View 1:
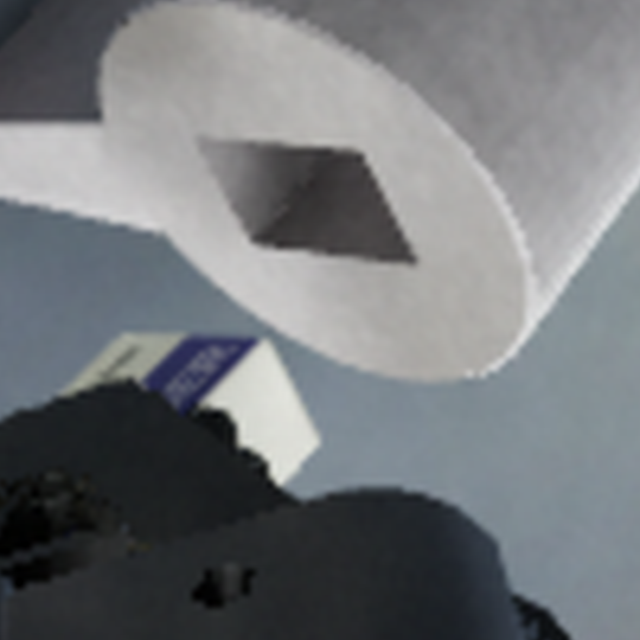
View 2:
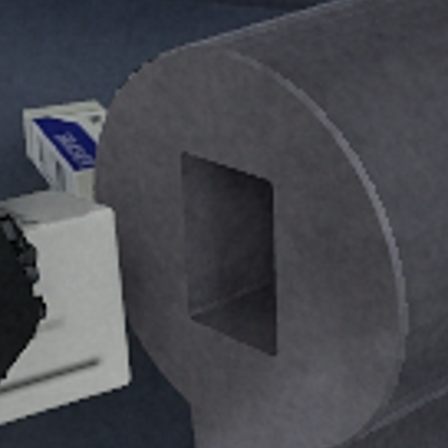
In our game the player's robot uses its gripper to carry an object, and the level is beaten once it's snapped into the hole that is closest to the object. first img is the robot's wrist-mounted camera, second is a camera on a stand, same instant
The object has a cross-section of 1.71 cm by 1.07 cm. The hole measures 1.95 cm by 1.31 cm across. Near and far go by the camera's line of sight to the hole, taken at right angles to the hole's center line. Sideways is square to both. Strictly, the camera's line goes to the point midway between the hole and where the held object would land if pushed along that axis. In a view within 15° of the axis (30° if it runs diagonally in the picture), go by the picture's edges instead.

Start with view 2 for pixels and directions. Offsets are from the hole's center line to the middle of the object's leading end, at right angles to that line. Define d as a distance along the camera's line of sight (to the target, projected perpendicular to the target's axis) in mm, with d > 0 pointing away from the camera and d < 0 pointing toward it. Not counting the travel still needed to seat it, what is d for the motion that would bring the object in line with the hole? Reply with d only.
4.0

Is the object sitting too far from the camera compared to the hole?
No

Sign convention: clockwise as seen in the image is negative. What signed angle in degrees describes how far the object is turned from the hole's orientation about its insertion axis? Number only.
6

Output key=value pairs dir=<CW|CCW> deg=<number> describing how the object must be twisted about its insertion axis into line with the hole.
dir=CW deg=6

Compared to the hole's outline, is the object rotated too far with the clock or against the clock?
against

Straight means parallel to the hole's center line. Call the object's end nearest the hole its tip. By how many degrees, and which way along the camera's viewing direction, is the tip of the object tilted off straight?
6° toward the camera

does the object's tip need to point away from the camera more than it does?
yes

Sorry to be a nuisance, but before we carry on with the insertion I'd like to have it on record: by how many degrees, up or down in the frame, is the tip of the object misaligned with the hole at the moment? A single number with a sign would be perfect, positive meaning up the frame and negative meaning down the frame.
-5°

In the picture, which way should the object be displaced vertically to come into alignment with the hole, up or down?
Down
